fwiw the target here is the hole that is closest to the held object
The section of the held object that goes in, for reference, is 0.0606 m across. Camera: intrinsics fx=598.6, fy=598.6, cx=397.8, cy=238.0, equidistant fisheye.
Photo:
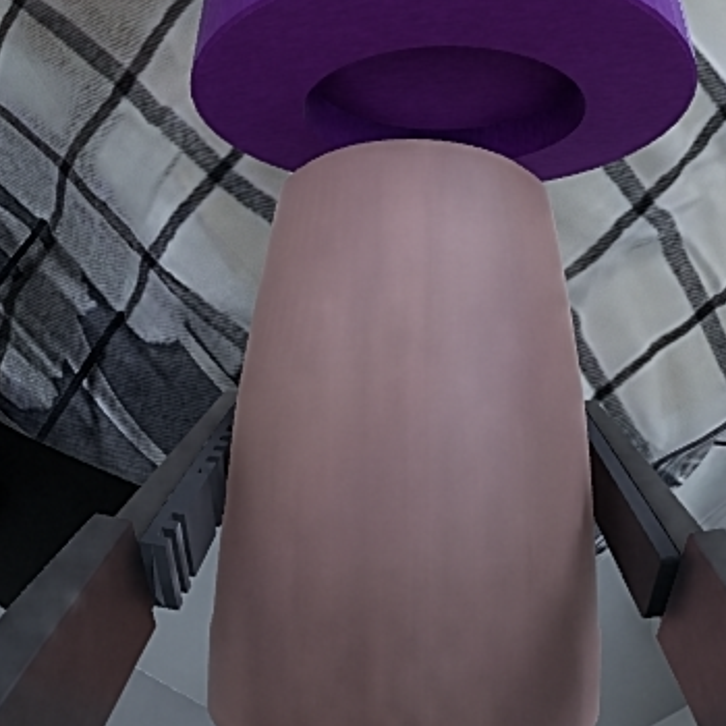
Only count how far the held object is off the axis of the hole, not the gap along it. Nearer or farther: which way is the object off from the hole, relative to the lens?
Farther
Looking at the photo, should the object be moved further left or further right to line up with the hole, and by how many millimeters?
Further right, 7 mm
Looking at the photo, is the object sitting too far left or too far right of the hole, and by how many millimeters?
Too far left, 7 mm
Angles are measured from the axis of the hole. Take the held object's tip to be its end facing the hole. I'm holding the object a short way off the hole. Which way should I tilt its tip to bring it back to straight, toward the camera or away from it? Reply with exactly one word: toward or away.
toward
